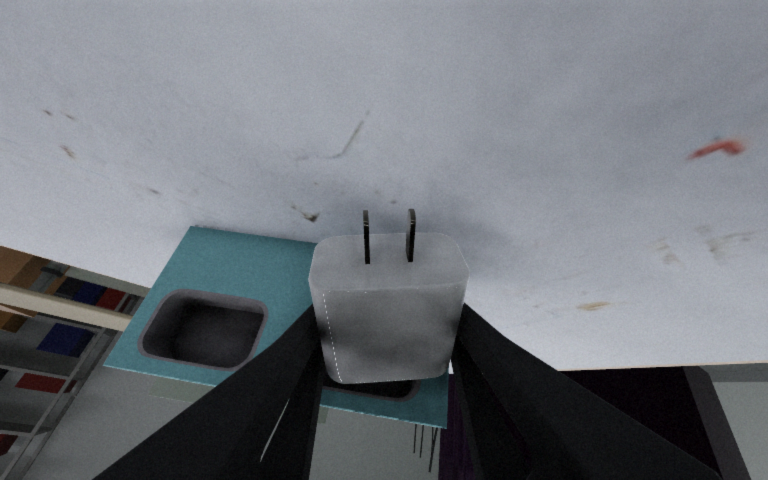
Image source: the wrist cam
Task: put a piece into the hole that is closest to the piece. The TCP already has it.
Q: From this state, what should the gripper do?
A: Swing the piece's tail end 23 degrees down in the image, pivoting on its leading end. Turn it 13 degrees clockwise, as seen from its tail end. Move the piece 0.0112 m left. Then slide it straight in.
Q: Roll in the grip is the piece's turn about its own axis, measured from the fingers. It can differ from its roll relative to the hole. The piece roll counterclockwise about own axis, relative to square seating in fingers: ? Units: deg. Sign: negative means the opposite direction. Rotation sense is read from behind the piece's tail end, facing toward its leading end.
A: 3
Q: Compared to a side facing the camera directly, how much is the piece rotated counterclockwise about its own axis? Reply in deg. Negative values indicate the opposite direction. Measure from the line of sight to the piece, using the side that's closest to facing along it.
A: 5
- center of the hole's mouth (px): (360, 352)
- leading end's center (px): (387, 350)
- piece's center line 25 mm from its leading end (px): (387, 308)
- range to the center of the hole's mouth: 13.2 cm
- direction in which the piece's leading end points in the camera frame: [0.00, 0.82, 0.57]
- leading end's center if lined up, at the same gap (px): (359, 349)
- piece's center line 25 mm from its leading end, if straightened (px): (388, 335)
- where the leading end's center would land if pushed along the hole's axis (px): (386, 354)
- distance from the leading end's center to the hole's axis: 0.0113 m
